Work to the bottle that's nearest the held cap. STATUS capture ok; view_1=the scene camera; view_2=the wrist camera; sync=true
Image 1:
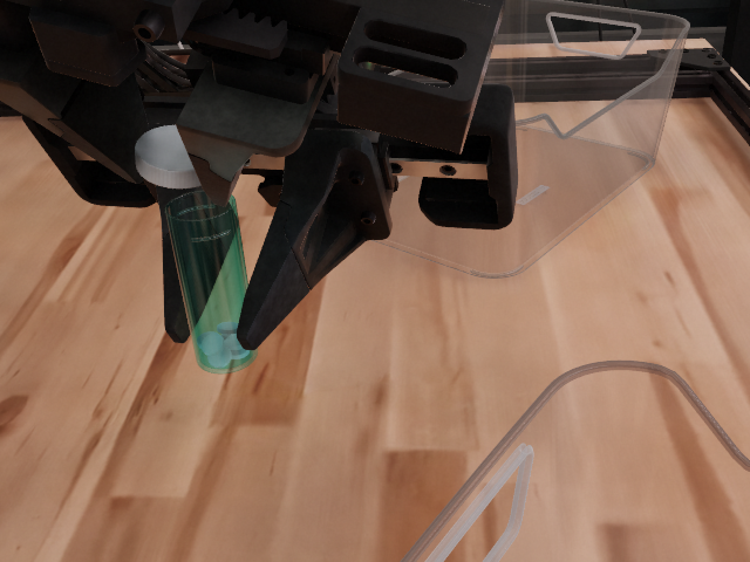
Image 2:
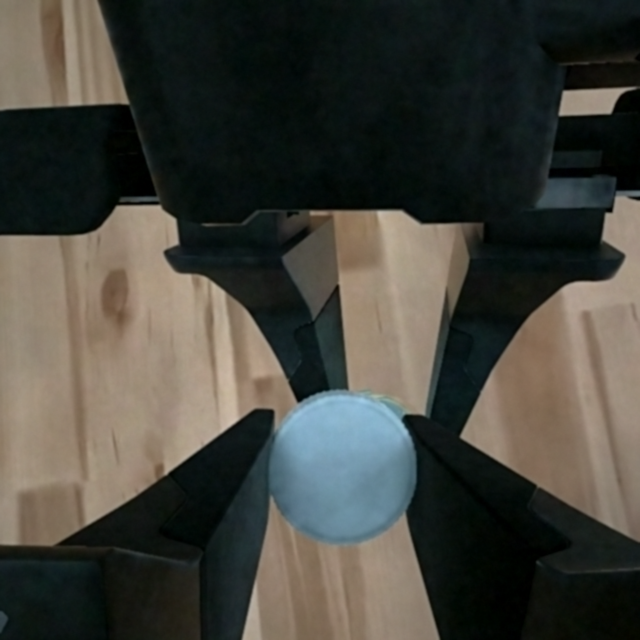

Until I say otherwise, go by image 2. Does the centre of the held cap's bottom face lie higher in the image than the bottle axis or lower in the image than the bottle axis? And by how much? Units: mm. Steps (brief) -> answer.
Leading end at (340, 460), bottle at (370, 449)
Gap along the axis ≈ 14.1 mm
Pushed straight on, it lands at (349, 453)
Its miss has a component of 4.9 px toward the bottom of the picture
Scale that way ≈ 4.91 px/mm
Offset = 4.9 / 4.91 = 1.0 mm
So: lower, 1.0 mm

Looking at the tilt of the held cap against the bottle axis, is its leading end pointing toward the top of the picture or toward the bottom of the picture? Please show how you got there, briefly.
Leading end at (340, 460)
10 mm back along its center line: (344, 475)
If it were straight, that would be at (331, 467)
The difference has a component of 8.6 px toward the bottom of the picture
At about 6.22 px/mm, that's 8.6 / 6.22 = 1.4 mm
Its back end leans asin(1.4 / 10) = 8° that way, so its leading end points toward the top of the picture
So: up
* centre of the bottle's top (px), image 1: (200, 204)
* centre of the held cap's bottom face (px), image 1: (179, 164)
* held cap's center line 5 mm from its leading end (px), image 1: (178, 151)
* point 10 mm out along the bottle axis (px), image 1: (195, 175)
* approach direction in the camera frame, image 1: [0.05, 0.86, 0.52]
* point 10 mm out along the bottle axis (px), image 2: (366, 453)
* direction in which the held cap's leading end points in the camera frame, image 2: [-0.03, 0.01, 1.00]
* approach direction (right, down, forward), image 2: [0.18, 0.15, 0.97]
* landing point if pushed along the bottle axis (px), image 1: (186, 205)
